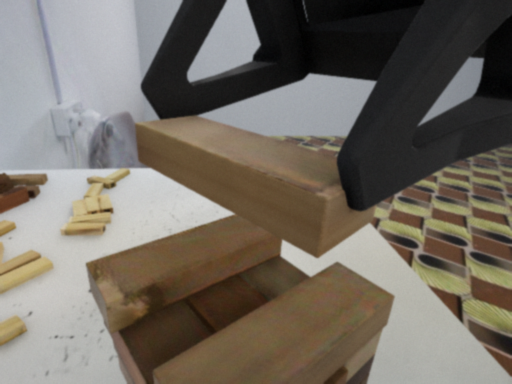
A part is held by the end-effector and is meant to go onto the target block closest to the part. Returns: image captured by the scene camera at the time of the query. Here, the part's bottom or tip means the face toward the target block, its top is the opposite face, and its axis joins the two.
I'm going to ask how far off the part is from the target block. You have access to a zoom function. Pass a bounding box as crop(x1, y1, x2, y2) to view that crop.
crop(80, 74, 390, 384)
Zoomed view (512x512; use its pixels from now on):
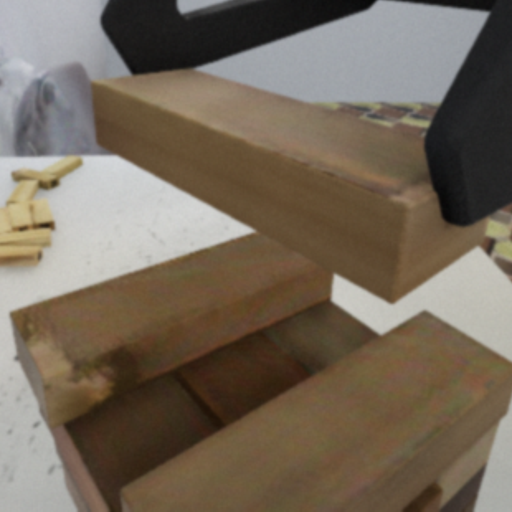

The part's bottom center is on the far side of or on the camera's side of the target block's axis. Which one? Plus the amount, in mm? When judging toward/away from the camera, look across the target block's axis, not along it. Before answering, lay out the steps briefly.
Bottom at (259, 186), target block at (259, 386)
Gap along the axis ≈ 46.2 mm
Pushed straight on, it lands at (254, 396)
Its miss has a component of 9.5 px towards the camera
Scale that way ≈ 3.66 px/mm
Offset = 9.5 / 3.66 = 2.6 mm
Final answer: camera's side, 2.6 mm

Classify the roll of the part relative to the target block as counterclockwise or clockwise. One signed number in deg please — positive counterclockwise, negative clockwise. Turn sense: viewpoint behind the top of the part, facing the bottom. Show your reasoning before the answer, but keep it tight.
Across its bottom, its midline runs from (205, 204) to (304, 170)
Matched to the target block, that would run from (201, 202) to (308, 172)
So it's rolled about 5° counterclockwise
Final answer: 5
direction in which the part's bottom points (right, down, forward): [-0.05, 0.91, 0.41]
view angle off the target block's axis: 46°
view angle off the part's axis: 66°
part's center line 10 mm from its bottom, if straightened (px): (260, 128)
